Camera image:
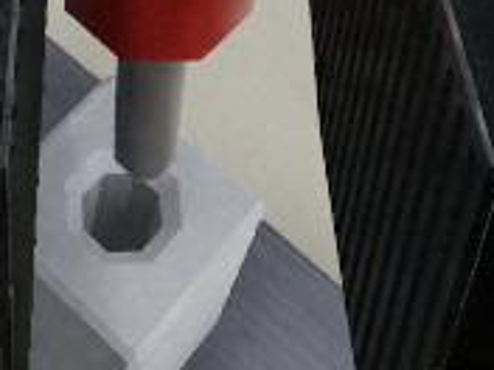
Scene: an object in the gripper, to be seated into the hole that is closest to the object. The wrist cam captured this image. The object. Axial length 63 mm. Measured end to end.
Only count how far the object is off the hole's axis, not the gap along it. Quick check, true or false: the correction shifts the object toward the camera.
False

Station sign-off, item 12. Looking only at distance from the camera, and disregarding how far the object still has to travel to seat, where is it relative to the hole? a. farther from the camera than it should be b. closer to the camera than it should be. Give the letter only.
b

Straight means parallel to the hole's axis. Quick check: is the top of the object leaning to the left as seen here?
Yes.

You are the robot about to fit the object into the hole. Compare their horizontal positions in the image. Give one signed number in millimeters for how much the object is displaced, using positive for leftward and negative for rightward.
-1.1 mm

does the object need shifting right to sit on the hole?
no

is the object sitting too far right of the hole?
yes
